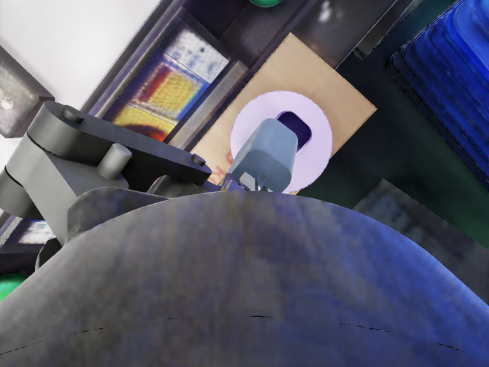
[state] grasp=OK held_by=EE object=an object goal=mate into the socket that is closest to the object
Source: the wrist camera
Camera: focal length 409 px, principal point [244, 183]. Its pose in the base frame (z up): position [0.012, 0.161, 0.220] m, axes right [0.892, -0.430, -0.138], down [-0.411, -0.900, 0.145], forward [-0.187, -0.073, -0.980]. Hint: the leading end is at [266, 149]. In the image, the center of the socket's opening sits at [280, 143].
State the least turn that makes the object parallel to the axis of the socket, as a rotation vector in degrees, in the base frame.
[-15, 11, 0]
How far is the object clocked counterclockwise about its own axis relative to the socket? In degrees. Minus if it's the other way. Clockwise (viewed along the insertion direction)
4
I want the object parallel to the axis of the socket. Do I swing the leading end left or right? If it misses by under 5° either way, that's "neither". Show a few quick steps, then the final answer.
Leading end at [266, 149]
30 mm back along its center line: [258, 171]
If it were straight, that would be at [261, 153]
The difference has a component of 3.0 px left
At about 1.99 px/mm, that's 3.0 / 1.99 = 1.5 mm
Its tail end leans asin(1.5 / 30) = 3° that way, so its leading end points right
Answer: neither
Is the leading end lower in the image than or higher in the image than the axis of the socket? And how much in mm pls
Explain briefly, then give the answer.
Leading end at [266, 149], socket at [280, 143]
Gap along the axis ≈ 18.9 mm
Pushed straight in, it lands at [269, 147]
Its miss has a component of 4.6 px toward the bottom of the picture
Scale that way ≈ 1.64 px/mm
Offset = 4.6 / 1.64 = 2.8 mm
Answer: 2.8 mm lower
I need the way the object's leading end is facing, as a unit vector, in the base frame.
[0.18, 0.26, -0.95]
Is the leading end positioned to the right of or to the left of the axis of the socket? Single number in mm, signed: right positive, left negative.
-6.8
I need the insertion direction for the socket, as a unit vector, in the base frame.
[0.00, 0.00, -1.00]
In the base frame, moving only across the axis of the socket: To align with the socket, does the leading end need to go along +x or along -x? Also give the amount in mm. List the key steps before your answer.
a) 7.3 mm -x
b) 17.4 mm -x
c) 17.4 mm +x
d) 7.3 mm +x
Move right ≈ 6.8 mm, along [0.90, -0.43, 0.00]
Move toward the bottom of the picture ≈ -2.8 mm, along [-0.43, -0.90, 0.00]
x: 6.8 × 0.9 + -2.8 × -0.43 = 7.3 mm
Answer: d
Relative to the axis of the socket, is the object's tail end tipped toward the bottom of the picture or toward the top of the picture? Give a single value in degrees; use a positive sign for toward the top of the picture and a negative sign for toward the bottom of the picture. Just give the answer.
-18
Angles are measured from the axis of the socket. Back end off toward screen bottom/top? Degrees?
Toward screen bottom, 18°
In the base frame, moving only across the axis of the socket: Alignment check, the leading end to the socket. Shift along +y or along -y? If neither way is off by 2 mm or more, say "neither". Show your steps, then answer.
Move right ≈ 6.8 mm, along [0.90, -0.43, 0.00]
Move toward the bottom of the picture ≈ -2.8 mm, along [-0.43, -0.90, 0.00]
y: 6.8 × -0.43 + -2.8 × -0.9 = -0.4 mm
Answer: neither
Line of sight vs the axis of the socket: 4°
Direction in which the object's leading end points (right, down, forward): [0.18, -0.45, 0.88]
